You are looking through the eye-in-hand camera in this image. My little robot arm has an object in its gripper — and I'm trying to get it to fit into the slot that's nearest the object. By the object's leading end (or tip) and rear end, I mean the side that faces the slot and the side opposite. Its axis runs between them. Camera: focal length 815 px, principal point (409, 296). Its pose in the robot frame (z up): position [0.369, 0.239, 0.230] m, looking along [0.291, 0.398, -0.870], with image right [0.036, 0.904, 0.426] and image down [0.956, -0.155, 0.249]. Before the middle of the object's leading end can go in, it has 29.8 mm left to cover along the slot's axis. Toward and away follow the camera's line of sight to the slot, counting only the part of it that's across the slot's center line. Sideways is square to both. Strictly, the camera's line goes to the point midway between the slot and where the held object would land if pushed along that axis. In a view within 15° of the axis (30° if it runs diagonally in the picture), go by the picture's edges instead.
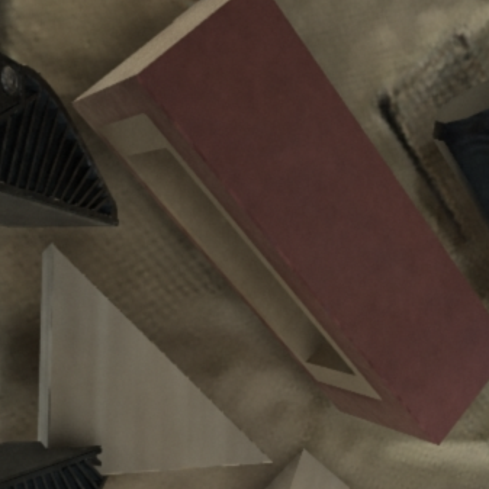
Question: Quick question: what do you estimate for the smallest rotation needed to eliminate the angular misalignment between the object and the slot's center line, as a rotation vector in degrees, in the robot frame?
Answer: [-1, -1, 1]
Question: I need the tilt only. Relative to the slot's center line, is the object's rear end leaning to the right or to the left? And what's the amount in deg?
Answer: Left, 1°
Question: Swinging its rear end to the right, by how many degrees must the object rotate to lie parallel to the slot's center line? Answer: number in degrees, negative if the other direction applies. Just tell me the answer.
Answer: +1
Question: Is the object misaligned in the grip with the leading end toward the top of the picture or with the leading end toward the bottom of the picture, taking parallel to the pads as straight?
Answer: Up
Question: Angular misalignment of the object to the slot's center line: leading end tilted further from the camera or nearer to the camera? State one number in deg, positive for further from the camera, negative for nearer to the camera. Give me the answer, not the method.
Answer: -1
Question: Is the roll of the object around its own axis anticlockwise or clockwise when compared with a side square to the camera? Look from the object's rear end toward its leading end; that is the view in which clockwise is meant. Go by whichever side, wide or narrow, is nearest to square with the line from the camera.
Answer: Clockwise
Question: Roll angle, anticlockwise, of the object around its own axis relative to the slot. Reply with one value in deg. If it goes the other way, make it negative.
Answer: +10
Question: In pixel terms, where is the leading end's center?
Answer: (158, 357)
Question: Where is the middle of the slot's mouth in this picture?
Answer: (245, 269)
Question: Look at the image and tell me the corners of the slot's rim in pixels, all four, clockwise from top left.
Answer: (126, 155), (166, 147), (357, 376), (305, 362)
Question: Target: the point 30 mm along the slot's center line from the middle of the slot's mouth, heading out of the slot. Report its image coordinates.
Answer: (158, 356)
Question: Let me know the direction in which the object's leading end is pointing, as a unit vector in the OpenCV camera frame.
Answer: [0.62, -0.69, 0.38]
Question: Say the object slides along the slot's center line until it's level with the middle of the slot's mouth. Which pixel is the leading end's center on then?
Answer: (243, 272)
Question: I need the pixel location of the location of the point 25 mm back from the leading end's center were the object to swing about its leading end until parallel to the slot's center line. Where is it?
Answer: (79, 437)
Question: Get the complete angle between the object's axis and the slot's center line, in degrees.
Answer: 1°
